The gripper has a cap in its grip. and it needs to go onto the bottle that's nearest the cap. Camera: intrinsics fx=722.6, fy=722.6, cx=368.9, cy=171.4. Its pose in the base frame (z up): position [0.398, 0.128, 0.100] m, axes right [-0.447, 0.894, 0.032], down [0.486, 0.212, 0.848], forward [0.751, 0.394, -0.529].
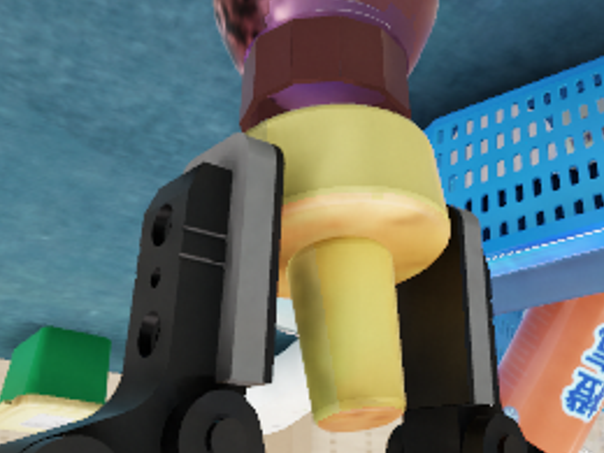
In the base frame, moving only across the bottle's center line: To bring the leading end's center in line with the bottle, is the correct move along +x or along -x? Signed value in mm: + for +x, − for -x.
4
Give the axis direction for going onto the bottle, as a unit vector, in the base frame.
[0.00, 0.00, -1.00]
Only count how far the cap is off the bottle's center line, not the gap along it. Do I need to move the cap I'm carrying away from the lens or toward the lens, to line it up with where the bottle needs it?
I need to move it away from the lens.
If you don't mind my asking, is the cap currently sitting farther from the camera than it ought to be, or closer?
closer
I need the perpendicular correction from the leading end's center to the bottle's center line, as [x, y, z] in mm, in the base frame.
[3.9, 1.8, 0.0]
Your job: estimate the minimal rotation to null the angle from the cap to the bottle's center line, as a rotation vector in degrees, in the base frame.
[6, 3, 0]
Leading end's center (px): (326, 166)
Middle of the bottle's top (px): (326, 131)
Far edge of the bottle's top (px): (326, 176)
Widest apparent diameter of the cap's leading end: 215 px
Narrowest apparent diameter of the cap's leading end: 117 px
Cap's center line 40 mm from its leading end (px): (354, 372)
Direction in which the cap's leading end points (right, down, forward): [-0.14, -0.84, 0.53]
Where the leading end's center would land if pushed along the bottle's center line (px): (326, 119)
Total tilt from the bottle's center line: 6°
